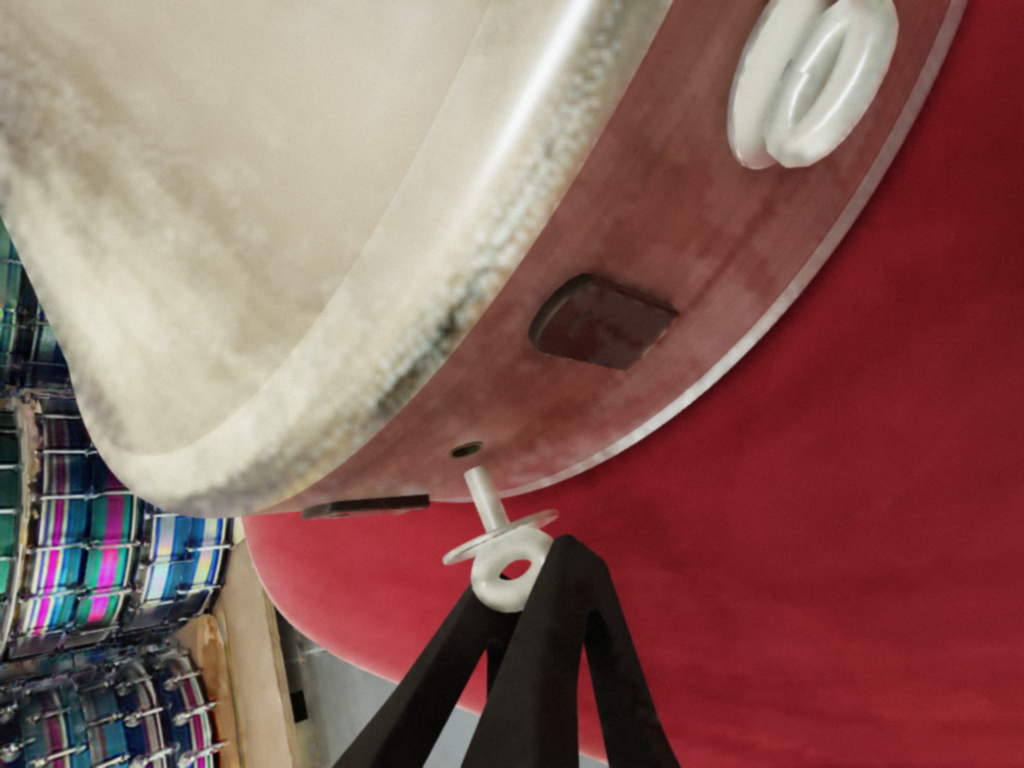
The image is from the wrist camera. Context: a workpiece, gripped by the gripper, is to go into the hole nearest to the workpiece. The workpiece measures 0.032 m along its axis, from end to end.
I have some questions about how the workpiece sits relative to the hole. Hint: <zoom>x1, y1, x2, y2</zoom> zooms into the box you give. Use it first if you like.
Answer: <zoom>380, 390, 580, 590</zoom>
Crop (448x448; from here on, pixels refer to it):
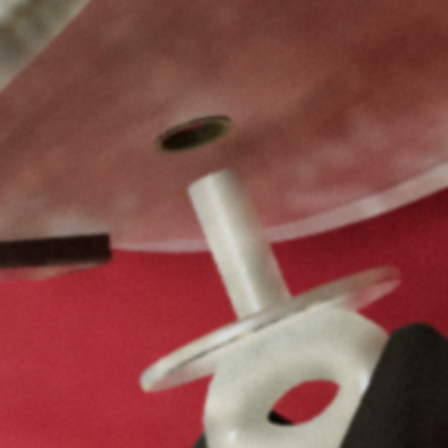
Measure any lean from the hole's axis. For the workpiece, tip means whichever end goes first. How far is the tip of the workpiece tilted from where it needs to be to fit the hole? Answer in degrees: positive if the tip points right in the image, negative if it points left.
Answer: -4.2°
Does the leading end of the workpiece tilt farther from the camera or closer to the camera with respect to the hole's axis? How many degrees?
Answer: Closer, 3.8 degrees
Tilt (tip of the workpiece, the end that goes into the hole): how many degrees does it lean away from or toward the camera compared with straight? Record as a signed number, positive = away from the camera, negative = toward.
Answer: -3.8°
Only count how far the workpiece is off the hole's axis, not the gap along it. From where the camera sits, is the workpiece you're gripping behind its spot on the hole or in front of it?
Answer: Behind
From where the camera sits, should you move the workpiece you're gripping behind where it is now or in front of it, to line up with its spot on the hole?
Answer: In front
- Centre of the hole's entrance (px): (193, 137)
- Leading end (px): (213, 179)
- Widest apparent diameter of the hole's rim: 65 px
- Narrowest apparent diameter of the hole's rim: 19 px
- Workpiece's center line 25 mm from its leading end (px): (309, 419)
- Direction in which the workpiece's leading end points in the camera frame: [-0.39, -0.87, 0.31]
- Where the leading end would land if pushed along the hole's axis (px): (205, 154)
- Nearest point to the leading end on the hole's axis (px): (201, 163)
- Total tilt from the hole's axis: 5.6 degrees
